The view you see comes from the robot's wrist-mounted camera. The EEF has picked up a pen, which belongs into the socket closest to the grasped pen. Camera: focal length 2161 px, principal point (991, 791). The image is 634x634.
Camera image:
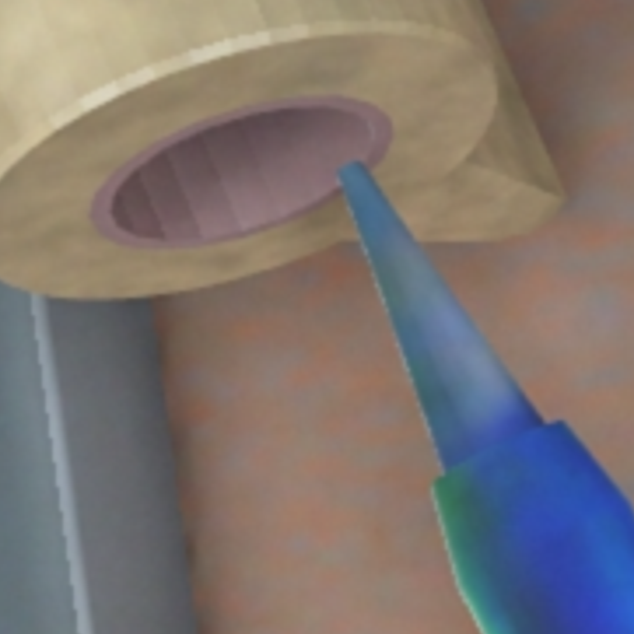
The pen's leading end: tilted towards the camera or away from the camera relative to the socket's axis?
Towards

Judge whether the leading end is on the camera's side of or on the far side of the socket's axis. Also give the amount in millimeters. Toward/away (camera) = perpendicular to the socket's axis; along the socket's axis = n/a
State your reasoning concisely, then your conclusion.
Leading end at (348, 167), socket at (245, 175)
Gap along the axis ≈ 0.9 mm
Pushed straight in, it lands at (342, 153)
Its miss has a component of 11.2 px away from the camera
Scale that way ≈ 6.94 px/mm
Offset = 11.2 / 6.94 = 1.6 mm
Final answer: 1.6 mm to the far side

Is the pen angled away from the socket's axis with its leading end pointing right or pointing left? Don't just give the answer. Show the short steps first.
Leading end at (348, 167)
20 mm back along its center line: (509, 476)
If it were straight, that would be at (483, 479)
The difference has a component of 26.0 px right
At about 17.13 px/mm, that's 26.0 / 17.13 = 1.5 mm
Its back end leans asin(1.5 / 20) = 4° that way, so its leading end points left
Final answer: Left

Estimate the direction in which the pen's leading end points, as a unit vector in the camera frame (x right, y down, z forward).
[-0.44, -0.89, -0.12]
